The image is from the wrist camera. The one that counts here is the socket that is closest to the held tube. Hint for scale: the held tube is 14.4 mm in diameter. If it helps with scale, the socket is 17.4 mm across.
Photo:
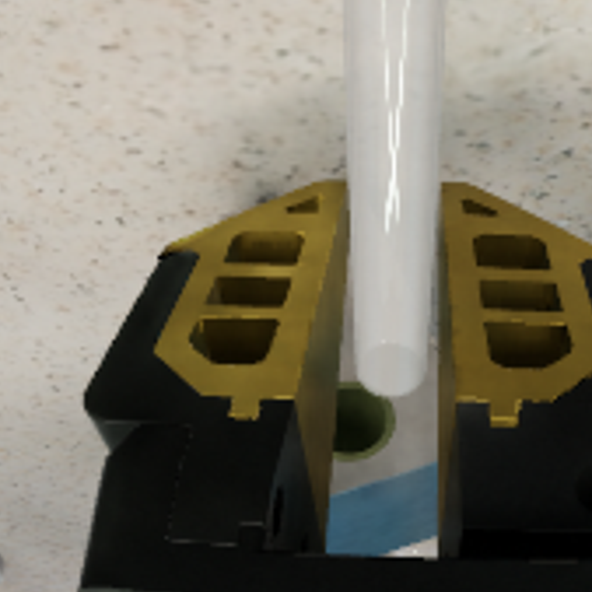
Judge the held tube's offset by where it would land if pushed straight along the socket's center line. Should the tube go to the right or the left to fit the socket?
It should go to the left.
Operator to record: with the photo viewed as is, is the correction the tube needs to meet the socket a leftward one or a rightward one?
Leftward
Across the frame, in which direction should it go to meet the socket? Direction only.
left
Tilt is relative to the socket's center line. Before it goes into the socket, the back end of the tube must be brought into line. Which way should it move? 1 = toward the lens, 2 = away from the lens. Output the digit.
1
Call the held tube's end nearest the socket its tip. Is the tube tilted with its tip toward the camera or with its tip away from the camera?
It's tilted 3.1° with its tip toward the camera.
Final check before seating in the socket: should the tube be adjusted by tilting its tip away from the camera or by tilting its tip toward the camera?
It should be adjusted by tilting its tip 3.1° away from the camera.
